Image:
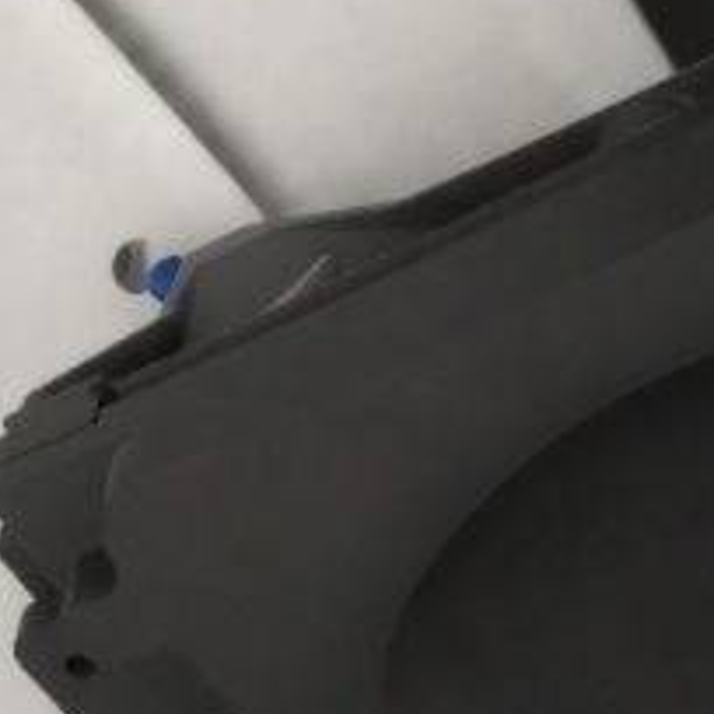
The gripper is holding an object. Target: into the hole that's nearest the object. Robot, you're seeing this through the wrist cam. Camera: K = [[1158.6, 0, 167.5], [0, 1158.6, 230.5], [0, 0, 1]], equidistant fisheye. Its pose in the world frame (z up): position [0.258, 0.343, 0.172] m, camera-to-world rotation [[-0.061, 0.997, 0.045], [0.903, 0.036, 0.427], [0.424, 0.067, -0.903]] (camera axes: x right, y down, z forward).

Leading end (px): (169, 279)
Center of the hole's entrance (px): (138, 266)
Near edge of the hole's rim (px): (114, 260)
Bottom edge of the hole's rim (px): (132, 293)
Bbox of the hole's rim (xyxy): [113, 239, 163, 293]
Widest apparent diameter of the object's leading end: 49 px
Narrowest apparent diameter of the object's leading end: 43 px
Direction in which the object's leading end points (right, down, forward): [-0.44, -0.16, 0.88]
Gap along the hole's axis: 4.4 mm
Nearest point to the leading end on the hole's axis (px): (149, 269)
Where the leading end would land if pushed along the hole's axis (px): (158, 276)
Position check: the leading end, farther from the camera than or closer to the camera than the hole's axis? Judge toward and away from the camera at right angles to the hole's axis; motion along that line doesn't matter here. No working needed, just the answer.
Farther
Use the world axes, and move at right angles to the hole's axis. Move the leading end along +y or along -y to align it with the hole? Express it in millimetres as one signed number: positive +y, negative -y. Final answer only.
-3.7
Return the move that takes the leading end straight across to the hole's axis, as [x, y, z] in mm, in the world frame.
[-1.6, -3.7, 0.0]
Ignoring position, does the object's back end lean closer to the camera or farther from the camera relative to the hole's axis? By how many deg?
Can't tell exactly from this view: somewhere between 20.0° closer and 21.0° farther. I'd look again from closer, or from another side.
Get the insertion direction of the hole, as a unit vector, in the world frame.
[0.00, 0.00, -1.00]
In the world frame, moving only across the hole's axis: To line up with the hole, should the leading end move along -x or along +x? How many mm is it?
-x, 1.6 mm
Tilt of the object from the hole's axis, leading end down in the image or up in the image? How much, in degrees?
Can't tell exactly from this view: somewhere between 32.0° up and 9.0° down. A closer look or another angle would help.
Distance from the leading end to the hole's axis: 4.0 mm
